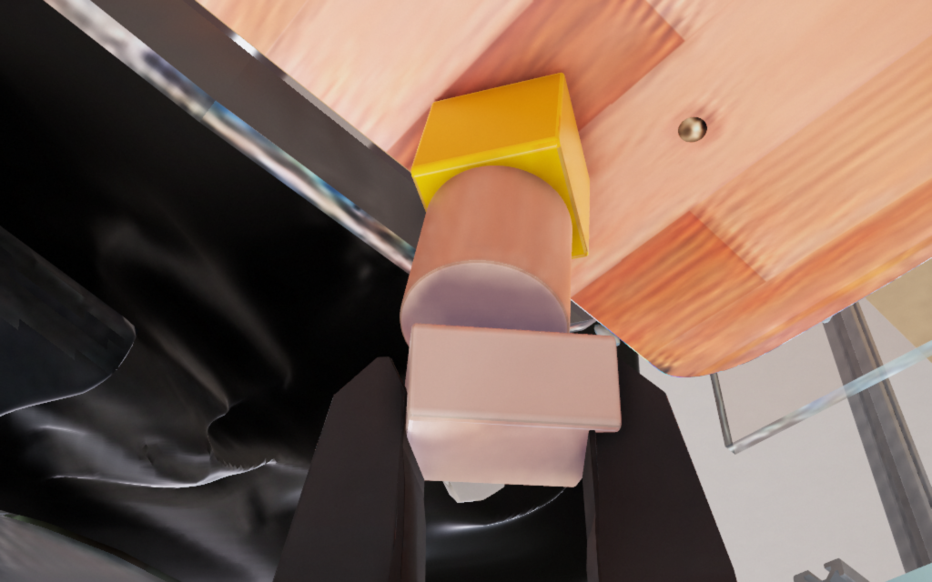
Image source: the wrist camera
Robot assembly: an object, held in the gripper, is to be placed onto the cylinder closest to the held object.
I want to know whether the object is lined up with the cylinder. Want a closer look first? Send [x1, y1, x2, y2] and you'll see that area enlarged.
[380, 172, 790, 582]
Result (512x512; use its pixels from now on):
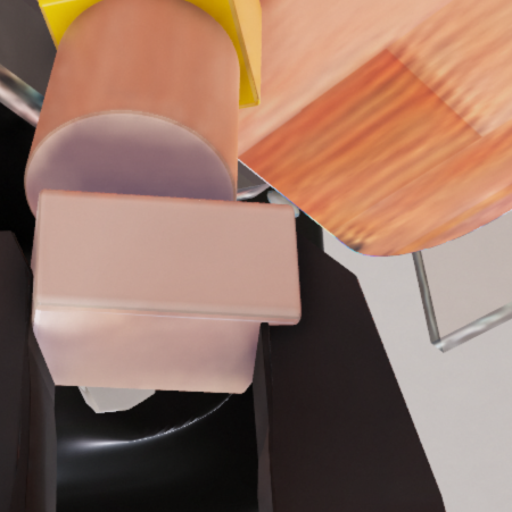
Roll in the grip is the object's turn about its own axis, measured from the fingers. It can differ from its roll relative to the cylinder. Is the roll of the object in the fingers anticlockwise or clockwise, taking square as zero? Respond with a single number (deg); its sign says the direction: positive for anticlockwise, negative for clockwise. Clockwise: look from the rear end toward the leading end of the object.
-11
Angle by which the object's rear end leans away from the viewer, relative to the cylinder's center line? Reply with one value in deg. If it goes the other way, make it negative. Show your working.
If it were straight, the object would be seen about 45° from end-on
It's seen about 65° from end-on
Its rear end leans 65 - 45 = 20° away from the viewer, so its leading end points toward the viewer
So: +20
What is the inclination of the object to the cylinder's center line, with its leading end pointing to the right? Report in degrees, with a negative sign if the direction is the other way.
-7
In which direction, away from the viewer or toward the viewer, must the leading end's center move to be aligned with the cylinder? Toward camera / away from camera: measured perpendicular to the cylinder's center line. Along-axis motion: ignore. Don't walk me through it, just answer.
Away
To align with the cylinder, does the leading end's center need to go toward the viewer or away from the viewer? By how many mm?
Away, 0.7 mm
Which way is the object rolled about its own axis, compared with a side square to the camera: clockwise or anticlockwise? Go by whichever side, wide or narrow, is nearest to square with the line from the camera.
Clockwise
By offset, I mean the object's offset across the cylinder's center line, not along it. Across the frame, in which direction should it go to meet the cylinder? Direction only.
left
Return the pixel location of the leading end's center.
(150, 245)
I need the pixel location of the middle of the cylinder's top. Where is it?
(128, 196)
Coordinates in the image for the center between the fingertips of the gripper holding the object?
(147, 270)
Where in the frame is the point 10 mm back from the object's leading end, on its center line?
(150, 319)
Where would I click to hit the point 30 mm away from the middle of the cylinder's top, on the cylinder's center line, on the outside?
(103, 373)
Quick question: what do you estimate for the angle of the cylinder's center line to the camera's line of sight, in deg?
42°
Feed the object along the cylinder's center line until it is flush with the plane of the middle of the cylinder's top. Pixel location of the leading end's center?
(155, 196)
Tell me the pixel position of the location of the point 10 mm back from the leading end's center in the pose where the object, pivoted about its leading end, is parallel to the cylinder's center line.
(143, 303)
